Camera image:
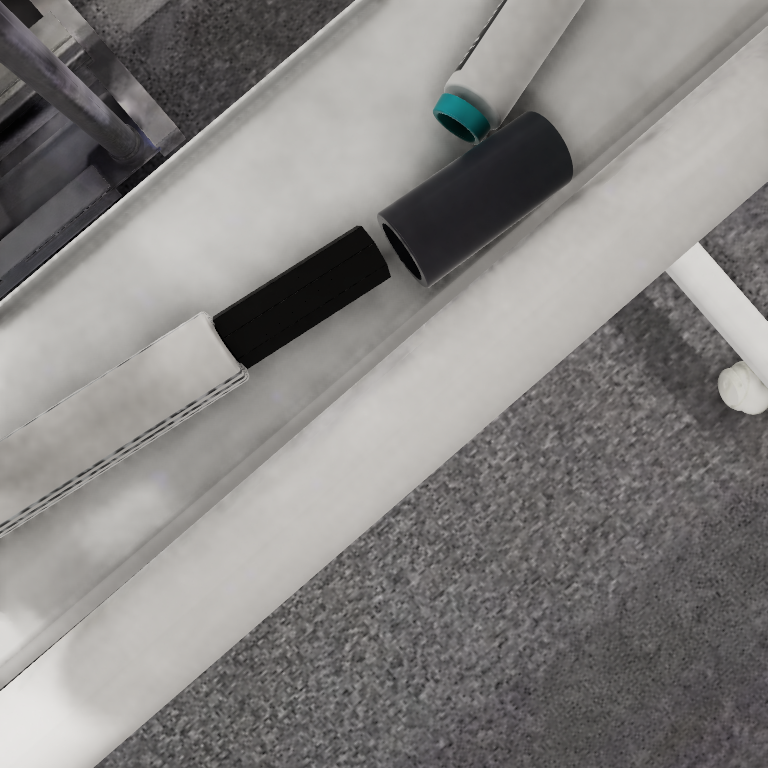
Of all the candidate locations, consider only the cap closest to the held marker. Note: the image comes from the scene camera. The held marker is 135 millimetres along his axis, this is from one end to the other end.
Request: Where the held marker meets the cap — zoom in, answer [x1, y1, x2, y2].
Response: [220, 160, 480, 420]
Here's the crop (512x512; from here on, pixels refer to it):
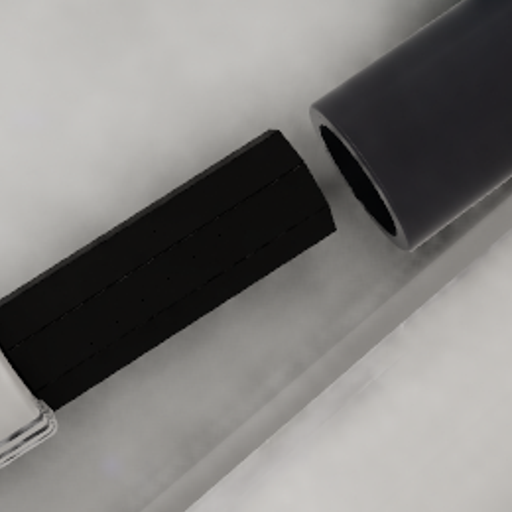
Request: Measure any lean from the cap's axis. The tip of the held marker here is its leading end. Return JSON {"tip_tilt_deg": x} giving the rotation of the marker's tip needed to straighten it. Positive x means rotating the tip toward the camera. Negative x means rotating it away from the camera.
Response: {"tip_tilt_deg": 3}
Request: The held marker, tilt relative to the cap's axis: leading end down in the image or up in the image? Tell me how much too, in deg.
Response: 3° down
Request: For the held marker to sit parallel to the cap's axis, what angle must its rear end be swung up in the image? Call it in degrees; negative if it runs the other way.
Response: -3
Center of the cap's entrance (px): (360, 179)
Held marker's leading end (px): (303, 179)
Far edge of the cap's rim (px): (352, 184)
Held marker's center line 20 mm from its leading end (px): (154, 274)
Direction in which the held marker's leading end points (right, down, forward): [0.83, -0.55, 0.07]
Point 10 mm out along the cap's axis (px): (289, 229)
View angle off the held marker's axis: 80°
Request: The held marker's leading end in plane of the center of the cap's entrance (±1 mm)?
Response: No
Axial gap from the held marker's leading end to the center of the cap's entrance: 0.006 m
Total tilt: 4°
